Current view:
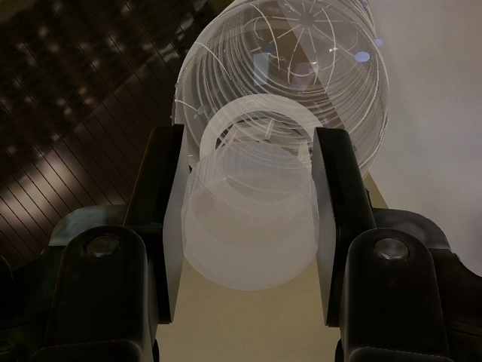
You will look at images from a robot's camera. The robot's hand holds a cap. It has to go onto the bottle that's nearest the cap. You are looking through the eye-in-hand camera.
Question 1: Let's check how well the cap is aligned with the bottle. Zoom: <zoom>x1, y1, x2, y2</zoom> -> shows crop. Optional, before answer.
<zoom>160, 100, 380, 320</zoom>
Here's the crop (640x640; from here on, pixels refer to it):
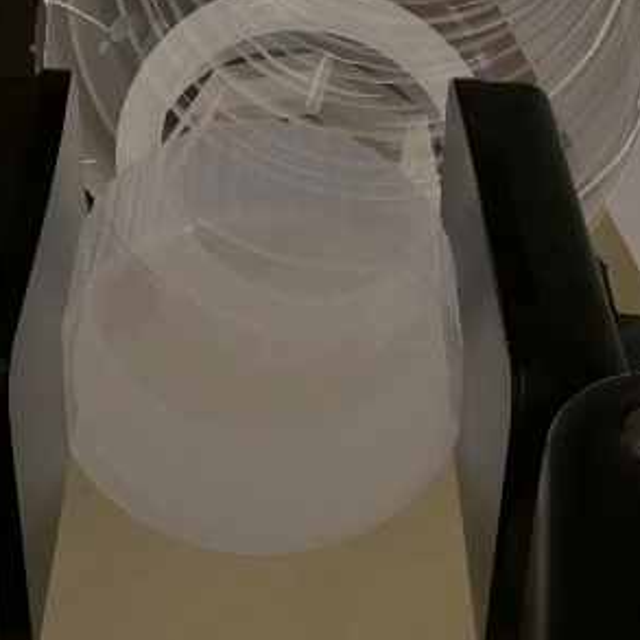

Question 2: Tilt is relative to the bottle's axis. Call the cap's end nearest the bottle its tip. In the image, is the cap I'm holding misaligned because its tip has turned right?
No

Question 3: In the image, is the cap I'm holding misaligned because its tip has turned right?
No

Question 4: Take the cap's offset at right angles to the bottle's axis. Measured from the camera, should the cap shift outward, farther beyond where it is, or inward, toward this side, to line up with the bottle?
Inward

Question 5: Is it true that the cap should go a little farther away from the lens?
No

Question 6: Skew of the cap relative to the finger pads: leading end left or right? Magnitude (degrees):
Right, 1°
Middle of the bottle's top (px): (284, 239)
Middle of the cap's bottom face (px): (262, 293)
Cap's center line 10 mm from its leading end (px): (259, 369)
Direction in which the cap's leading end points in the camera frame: [0.04, -0.49, 0.87]
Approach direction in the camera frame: [0.16, -0.44, 0.88]
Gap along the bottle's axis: 4 mm
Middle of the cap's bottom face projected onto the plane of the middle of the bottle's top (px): (269, 271)
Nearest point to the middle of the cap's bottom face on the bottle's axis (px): (277, 261)
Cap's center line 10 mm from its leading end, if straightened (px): (242, 361)
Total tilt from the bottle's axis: 8°
